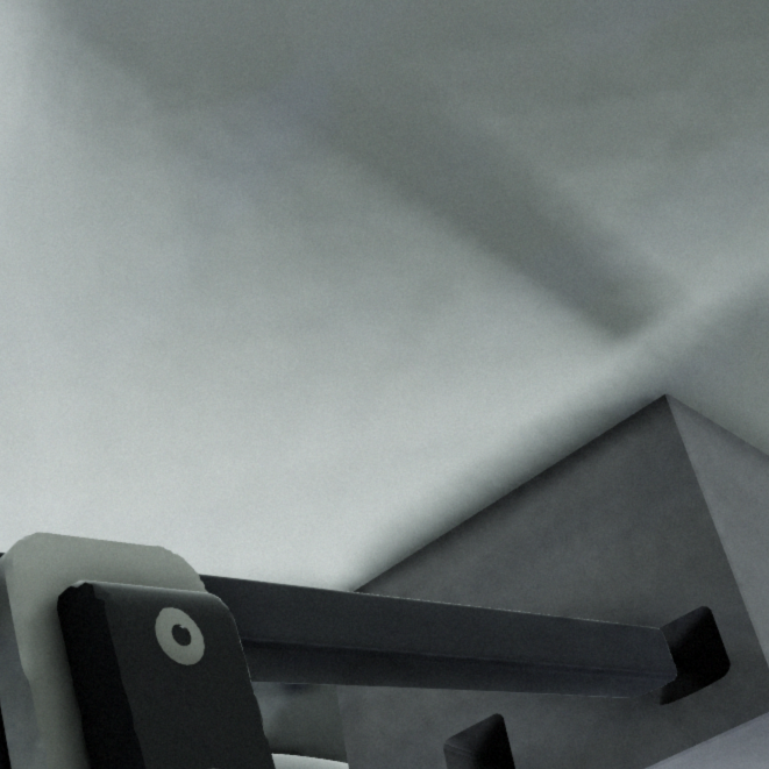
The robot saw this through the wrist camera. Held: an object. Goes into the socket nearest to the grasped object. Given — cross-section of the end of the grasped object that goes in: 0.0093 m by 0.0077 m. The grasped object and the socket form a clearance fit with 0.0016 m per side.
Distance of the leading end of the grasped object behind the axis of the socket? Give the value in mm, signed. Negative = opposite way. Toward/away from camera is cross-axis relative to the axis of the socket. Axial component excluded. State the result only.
0.2
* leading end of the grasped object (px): (646, 663)
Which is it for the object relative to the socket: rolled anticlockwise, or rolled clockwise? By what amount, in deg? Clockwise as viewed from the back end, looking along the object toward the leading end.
4 degrees clockwise
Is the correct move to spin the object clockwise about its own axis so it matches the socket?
no
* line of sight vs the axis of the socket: 36 degrees
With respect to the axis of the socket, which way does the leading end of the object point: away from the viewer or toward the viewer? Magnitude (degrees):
6 degrees away
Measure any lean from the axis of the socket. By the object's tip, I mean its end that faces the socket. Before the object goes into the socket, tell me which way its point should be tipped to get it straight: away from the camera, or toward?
Toward
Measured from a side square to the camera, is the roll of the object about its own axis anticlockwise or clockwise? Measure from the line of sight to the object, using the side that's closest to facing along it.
anticlockwise
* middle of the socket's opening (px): (682, 656)
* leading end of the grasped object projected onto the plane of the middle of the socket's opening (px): (673, 675)
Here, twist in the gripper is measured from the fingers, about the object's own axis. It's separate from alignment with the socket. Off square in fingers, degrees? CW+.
+5°
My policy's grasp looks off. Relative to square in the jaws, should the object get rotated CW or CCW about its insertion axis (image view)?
CCW
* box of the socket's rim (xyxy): [635, 602, 734, 710]
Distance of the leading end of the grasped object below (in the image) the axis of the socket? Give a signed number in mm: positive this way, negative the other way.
2.9
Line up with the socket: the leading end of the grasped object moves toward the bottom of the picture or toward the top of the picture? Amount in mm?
2.9 mm up
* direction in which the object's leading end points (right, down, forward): [0.78, 0.18, 0.60]
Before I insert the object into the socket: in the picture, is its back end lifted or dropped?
Dropped
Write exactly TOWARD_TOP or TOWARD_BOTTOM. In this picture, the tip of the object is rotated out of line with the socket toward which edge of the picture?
TOWARD_TOP
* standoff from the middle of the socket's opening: 6.3 mm
